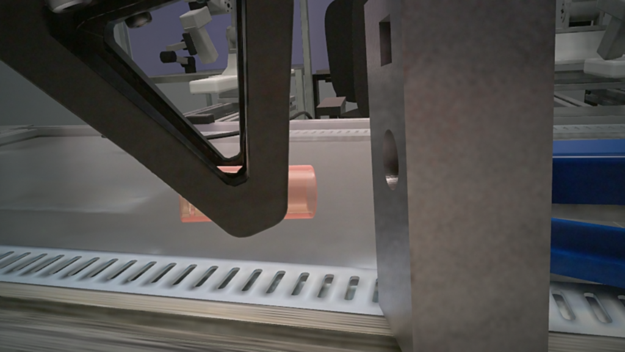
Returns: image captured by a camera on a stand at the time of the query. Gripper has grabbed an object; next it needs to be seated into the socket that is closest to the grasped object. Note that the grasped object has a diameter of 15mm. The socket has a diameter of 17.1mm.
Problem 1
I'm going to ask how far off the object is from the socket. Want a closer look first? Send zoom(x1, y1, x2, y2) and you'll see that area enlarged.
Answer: zoom(260, 70, 440, 250)
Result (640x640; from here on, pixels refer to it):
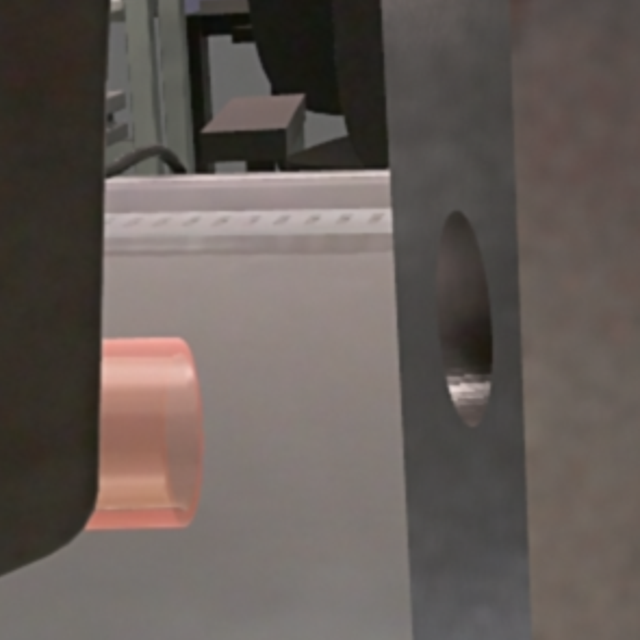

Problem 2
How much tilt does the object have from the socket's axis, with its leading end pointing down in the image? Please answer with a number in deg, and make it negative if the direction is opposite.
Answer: 3.7

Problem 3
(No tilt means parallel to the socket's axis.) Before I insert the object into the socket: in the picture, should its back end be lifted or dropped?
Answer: Dropped

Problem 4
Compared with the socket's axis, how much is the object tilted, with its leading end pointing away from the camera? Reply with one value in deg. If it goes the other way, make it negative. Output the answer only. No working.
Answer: 9.0

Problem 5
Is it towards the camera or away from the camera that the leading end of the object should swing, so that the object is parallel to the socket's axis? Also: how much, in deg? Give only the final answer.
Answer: 9.0° towards

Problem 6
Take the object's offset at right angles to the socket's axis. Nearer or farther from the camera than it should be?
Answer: farther
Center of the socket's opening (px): [462, 318]
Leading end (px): [181, 432]
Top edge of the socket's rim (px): [453, 210]
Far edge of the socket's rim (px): [438, 323]
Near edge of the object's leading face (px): [203, 434]
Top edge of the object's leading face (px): [179, 337]
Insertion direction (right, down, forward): [0.99, -0.08, 0.07]
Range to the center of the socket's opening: 12.4 cm
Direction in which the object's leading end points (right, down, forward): [0.98, -0.02, 0.22]
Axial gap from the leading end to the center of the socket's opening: 23 mm
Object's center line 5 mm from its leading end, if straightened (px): [118, 438]
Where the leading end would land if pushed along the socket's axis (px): [465, 407]
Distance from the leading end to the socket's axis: 7 mm
